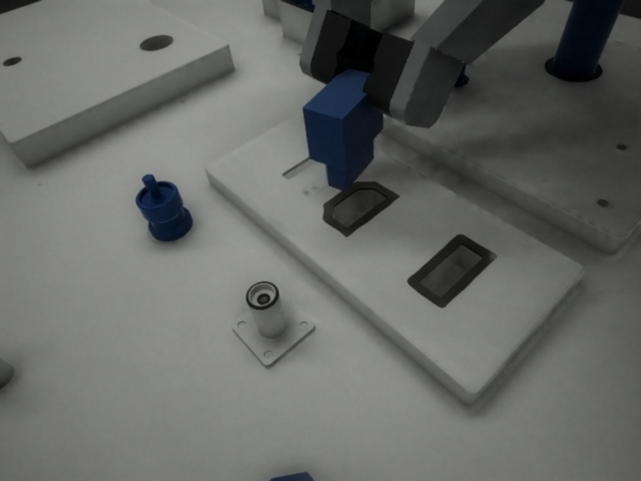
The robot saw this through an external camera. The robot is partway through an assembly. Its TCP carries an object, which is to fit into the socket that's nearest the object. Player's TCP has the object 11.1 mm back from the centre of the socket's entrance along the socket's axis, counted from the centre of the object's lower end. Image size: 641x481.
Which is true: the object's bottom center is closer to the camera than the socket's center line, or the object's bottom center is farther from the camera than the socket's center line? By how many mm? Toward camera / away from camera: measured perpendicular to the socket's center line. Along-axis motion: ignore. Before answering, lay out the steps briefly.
Bottom at [348, 171], socket at [356, 204]
Gap along the axis ≈ 11.1 mm
Pushed straight in, it lands at [350, 197]
Its miss has a component of 7.7 px farther from the camera
Scale that way ≈ 2.18 px/mm
Offset = 7.7 / 2.18 = 3.5 mm
Answer: farther, 3.5 mm
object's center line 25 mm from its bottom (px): [344, 97]
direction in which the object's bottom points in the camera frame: [0.10, 0.64, 0.76]
